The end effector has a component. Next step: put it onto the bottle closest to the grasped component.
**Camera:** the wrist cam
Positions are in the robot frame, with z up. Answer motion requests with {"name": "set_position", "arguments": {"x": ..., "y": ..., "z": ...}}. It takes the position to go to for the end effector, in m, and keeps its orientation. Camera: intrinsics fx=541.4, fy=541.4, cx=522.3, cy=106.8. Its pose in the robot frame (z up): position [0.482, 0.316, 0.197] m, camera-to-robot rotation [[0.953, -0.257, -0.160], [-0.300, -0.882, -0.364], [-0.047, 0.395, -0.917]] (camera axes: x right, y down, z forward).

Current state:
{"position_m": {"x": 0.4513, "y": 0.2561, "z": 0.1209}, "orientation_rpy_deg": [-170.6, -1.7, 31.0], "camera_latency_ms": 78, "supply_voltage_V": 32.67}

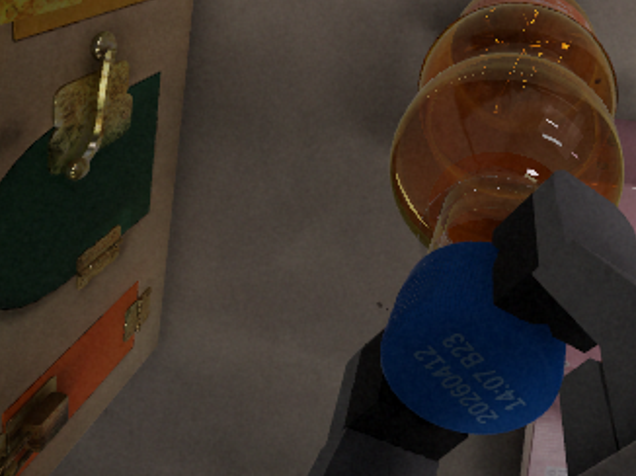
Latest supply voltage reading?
32.67 V

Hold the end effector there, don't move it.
{"name": "set_position", "arguments": {"x": 0.4513, "y": 0.2561, "z": 0.1209}}

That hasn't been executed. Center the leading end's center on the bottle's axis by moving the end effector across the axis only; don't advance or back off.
{"name": "set_position", "arguments": {"x": 0.4507, "y": 0.2543, "z": 0.1209}}
